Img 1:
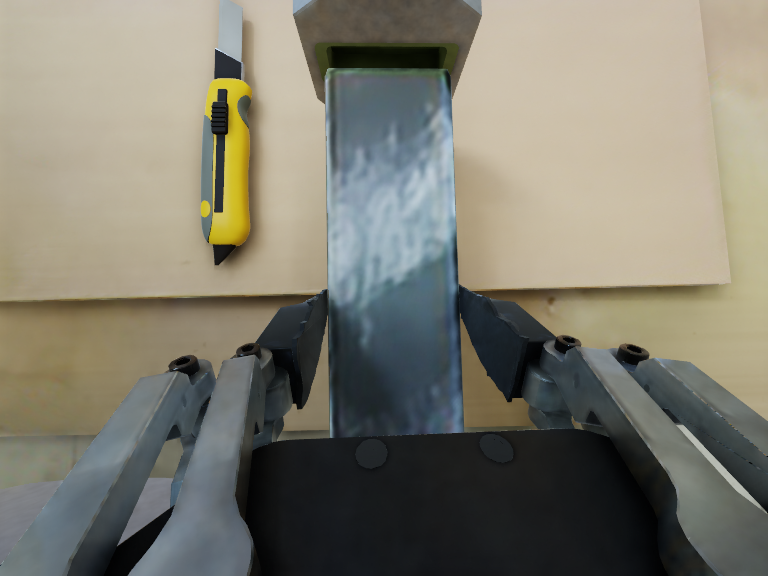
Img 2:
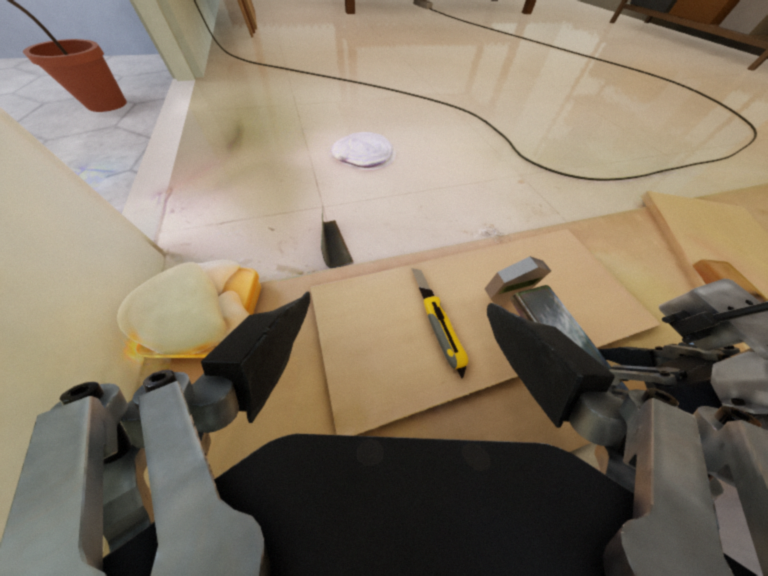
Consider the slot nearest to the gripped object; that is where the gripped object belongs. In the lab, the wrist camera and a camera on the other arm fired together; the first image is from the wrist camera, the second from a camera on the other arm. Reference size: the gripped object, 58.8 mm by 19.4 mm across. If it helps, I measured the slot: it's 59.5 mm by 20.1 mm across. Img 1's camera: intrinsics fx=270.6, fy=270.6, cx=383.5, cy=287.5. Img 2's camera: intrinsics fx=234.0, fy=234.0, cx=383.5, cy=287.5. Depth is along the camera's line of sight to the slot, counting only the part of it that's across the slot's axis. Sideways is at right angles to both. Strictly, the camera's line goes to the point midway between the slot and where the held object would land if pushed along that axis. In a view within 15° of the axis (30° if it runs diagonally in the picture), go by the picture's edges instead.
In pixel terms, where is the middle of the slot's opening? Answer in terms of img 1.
(386, 65)
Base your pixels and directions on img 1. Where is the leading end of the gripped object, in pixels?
(387, 80)
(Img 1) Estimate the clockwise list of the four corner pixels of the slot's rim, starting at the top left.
(325, 46), (448, 46), (439, 81), (332, 81)
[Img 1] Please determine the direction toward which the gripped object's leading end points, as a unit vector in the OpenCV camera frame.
[-0.02, -1.00, 0.05]
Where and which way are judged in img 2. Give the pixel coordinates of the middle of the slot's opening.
(520, 285)
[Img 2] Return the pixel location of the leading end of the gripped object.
(528, 291)
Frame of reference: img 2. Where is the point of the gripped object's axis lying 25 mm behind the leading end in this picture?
(538, 305)
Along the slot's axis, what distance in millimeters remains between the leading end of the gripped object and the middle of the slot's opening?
14.5 mm
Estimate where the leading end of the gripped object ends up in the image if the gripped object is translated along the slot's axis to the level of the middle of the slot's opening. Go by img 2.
(522, 283)
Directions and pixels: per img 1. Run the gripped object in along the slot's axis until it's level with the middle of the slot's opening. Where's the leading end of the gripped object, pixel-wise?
(386, 53)
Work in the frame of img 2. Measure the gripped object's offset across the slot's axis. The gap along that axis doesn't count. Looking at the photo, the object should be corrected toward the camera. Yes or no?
No
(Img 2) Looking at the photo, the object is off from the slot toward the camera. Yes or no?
Yes
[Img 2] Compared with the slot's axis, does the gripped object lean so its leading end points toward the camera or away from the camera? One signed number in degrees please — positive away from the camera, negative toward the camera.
-1
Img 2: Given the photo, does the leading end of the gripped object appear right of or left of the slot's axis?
right
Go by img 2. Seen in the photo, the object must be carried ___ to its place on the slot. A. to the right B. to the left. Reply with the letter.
B
